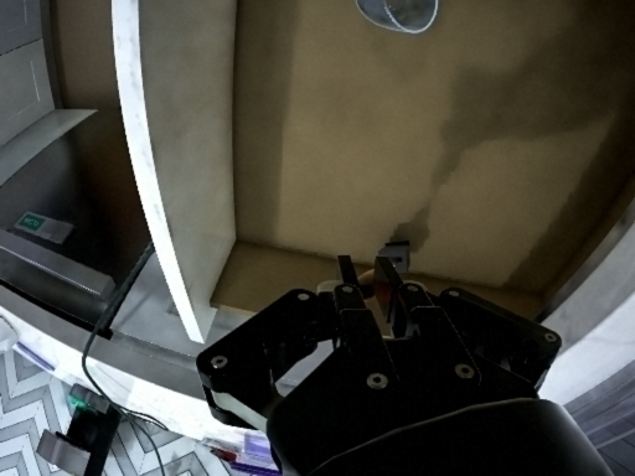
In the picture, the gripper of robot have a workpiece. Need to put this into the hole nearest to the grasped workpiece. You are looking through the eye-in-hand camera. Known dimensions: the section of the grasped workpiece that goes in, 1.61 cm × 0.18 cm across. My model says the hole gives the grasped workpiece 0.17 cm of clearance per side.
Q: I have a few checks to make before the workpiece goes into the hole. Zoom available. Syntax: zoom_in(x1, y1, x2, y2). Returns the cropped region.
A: zoom_in(340, 180, 470, 310)
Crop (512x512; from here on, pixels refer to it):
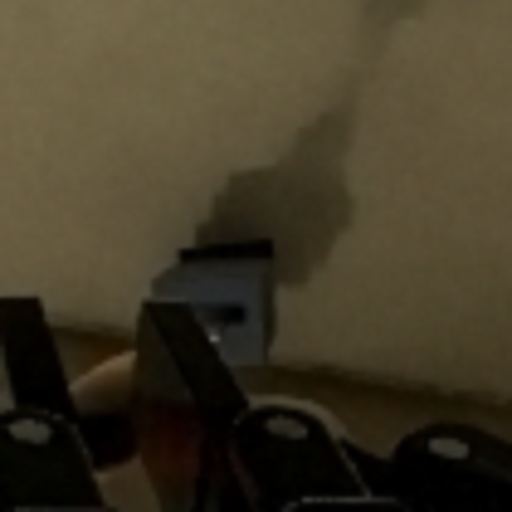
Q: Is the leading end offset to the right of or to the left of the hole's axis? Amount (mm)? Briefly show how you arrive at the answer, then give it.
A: Leading end at (199, 325), hole at (209, 314)
Gap along the axis ≈ 13.1 mm
Pushed straight in, it lands at (205, 318)
Its miss has a component of 4.5 px left
Scale that way ≈ 3.63 px/mm
Offset = 4.5 / 3.63 = 1.2 mm
Answer: 1.2 mm left
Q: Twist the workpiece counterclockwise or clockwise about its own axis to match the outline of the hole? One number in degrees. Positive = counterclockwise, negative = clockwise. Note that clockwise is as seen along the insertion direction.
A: 0
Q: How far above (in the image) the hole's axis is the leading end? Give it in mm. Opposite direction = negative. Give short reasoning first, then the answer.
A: Leading end at (199, 325), hole at (209, 314)
Gap along the axis ≈ 13.1 mm
Pushed straight in, it lands at (205, 318)
Its miss has a component of 3.8 px toward the bottom of the picture
Scale that way ≈ 3.65 px/mm
Offset = 3.8 / 3.65 = 1.0 mm
Answer: -1.0
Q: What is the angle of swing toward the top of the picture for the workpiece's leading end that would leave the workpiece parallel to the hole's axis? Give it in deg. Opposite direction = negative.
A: 0
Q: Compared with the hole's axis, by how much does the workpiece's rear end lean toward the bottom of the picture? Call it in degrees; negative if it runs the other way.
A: 0
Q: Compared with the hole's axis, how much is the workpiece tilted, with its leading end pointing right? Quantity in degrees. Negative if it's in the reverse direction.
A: 1
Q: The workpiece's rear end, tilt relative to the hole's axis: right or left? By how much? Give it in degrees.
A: 1° left
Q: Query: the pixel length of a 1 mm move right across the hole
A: 3.6
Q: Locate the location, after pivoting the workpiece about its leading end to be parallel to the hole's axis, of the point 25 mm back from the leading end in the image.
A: (187, 339)
